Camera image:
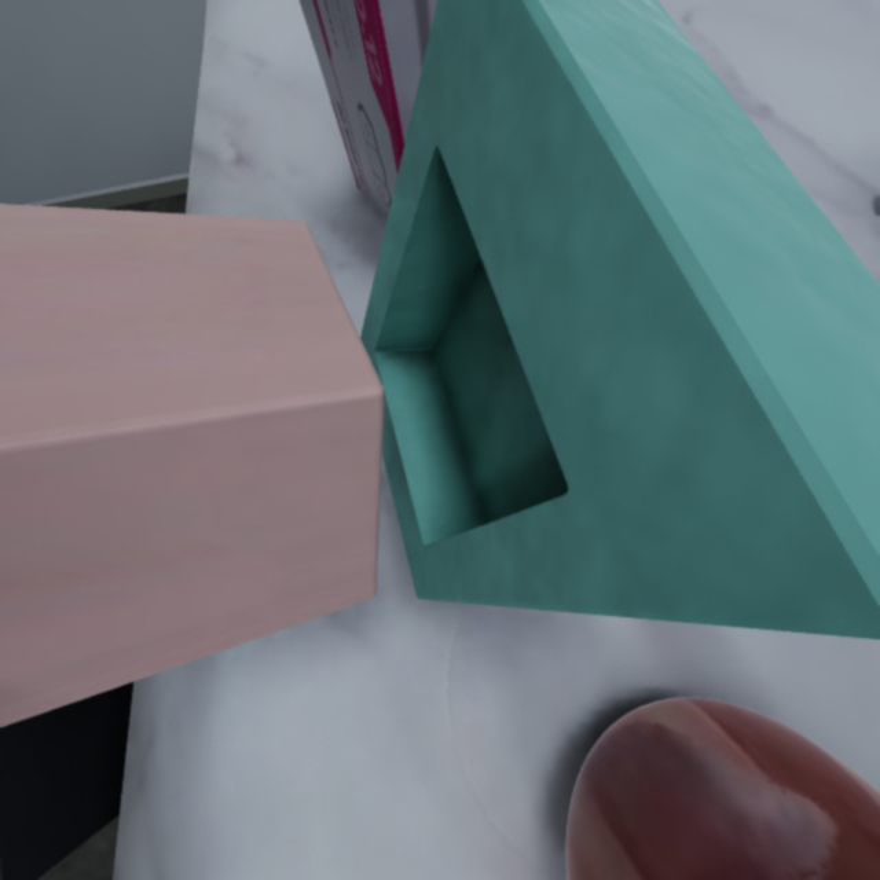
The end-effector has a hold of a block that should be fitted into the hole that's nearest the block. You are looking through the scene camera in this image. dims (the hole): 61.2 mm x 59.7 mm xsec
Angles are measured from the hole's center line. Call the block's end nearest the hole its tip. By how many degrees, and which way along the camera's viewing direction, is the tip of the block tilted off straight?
2° toward the camera
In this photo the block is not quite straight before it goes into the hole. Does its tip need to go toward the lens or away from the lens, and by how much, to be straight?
Away from the lens, 2°
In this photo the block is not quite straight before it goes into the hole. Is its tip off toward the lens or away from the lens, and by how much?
Toward the lens, 2°
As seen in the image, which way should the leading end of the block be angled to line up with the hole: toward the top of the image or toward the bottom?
bottom
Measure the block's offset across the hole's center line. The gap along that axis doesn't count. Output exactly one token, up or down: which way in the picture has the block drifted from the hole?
down
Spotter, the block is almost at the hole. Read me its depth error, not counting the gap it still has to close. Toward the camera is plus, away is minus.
-8 mm
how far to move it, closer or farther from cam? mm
closer, 8 mm
